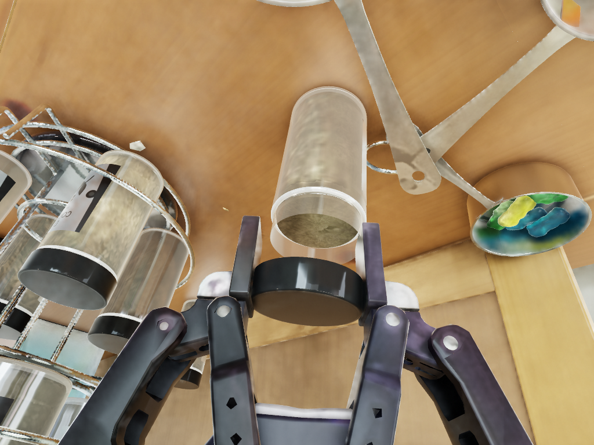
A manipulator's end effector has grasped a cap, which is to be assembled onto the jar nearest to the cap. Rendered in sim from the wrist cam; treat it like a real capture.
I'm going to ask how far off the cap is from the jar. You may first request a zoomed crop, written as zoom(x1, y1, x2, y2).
zoom(210, 150, 410, 350)
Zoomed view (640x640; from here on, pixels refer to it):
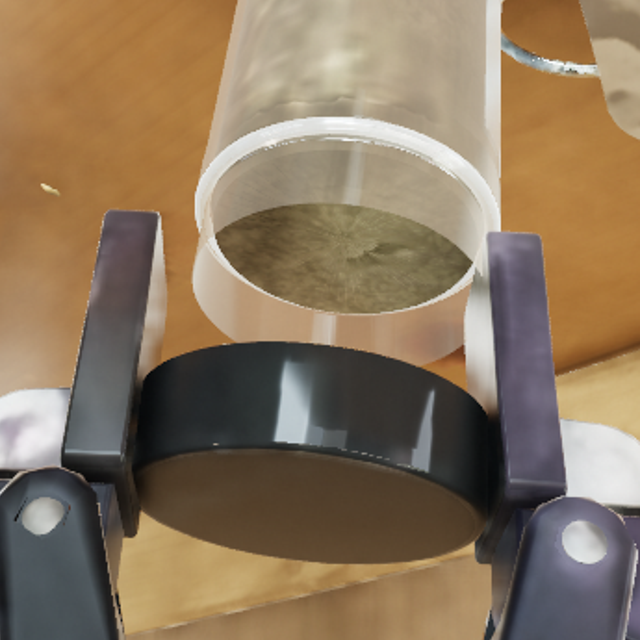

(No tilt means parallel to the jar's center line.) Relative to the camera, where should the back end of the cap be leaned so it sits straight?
Toward the camera

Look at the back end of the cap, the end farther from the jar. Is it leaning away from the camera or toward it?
Away

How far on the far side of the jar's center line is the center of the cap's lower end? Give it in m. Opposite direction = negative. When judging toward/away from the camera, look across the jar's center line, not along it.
0.0020

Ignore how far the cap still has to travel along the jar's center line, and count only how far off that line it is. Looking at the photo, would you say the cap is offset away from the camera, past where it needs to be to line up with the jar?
Yes
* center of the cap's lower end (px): (312, 417)
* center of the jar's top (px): (343, 239)
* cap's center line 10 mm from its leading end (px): (304, 493)
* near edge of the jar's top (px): (354, 150)
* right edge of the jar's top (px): (477, 253)
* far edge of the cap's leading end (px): (306, 475)
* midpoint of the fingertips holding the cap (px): (321, 252)
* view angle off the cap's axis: 68 degrees
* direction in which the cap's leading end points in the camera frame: [0.11, -0.85, 0.51]
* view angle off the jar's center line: 52 degrees
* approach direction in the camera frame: [0.12, -0.78, 0.61]
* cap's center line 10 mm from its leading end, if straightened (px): (304, 489)
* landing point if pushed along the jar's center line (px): (332, 246)
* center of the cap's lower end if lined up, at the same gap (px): (325, 411)
